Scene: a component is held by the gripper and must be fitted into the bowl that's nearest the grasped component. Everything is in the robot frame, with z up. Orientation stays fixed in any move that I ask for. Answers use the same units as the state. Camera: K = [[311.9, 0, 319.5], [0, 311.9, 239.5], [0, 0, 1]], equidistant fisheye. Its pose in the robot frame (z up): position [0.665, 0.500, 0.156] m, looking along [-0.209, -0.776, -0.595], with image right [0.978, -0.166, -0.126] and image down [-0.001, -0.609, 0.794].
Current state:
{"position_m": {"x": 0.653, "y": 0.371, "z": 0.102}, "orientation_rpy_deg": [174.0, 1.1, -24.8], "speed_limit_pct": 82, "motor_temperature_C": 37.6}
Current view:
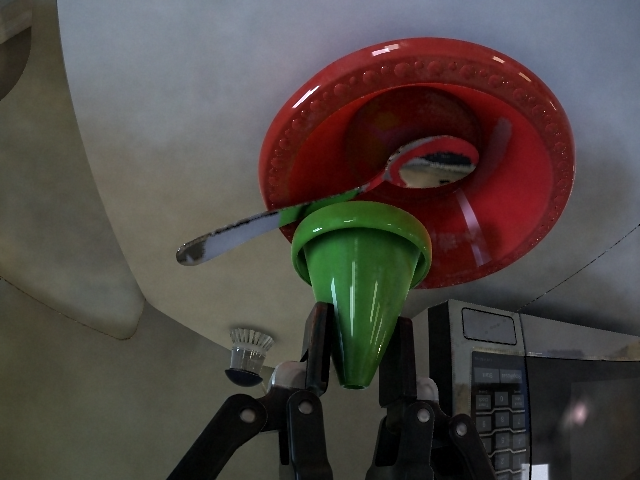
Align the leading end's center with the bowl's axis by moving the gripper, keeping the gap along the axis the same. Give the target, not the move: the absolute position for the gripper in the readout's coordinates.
{"x": 0.682, "y": 0.394, "z": 0.102}
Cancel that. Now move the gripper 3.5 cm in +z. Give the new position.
{"x": 0.653, "y": 0.371, "z": 0.137}
